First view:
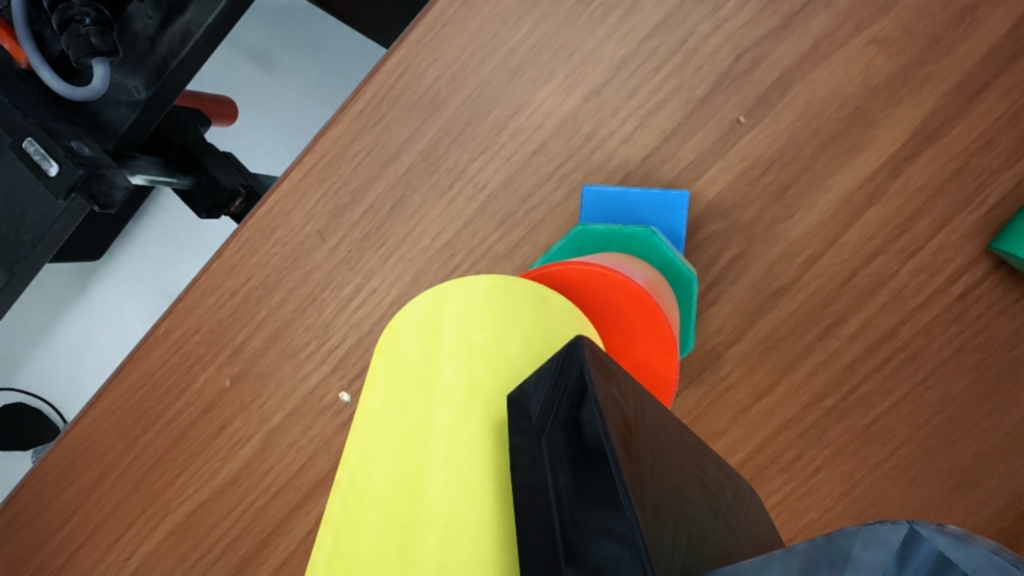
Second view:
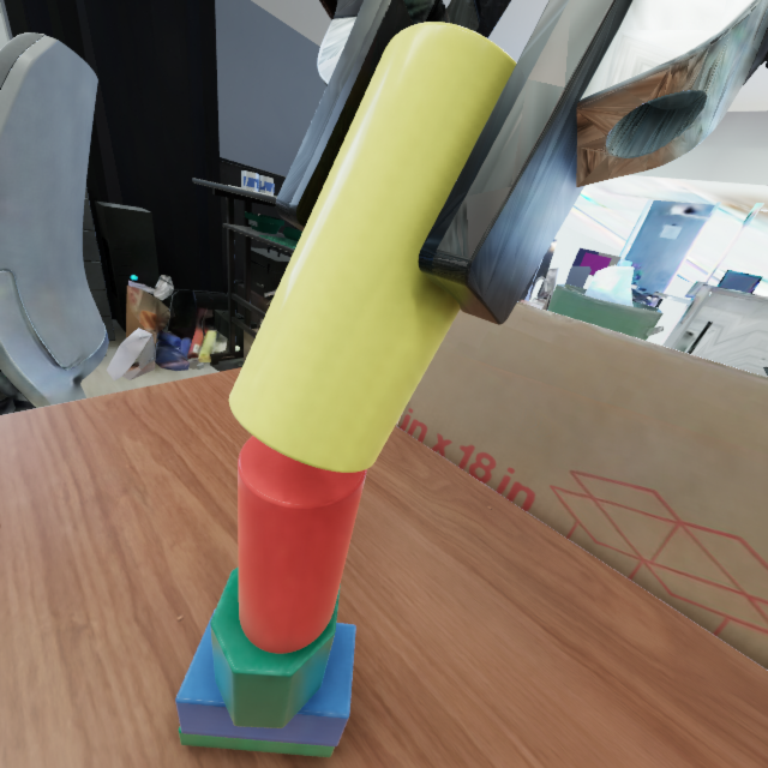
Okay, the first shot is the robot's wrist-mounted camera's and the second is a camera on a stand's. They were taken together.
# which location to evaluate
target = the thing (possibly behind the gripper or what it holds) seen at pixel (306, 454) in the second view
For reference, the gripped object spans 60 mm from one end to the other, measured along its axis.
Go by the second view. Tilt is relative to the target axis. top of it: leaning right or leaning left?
right

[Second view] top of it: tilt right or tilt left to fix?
left

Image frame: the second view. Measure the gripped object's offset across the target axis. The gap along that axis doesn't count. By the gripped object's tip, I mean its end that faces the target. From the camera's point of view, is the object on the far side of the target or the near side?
The near side

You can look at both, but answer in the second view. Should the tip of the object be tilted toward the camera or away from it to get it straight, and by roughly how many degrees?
Away from the camera, 13°

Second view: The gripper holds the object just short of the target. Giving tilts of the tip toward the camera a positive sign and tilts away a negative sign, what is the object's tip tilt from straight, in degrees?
+13°

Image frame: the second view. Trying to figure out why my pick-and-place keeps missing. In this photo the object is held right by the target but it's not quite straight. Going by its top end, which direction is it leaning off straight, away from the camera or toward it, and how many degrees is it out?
Away from the camera, 13°
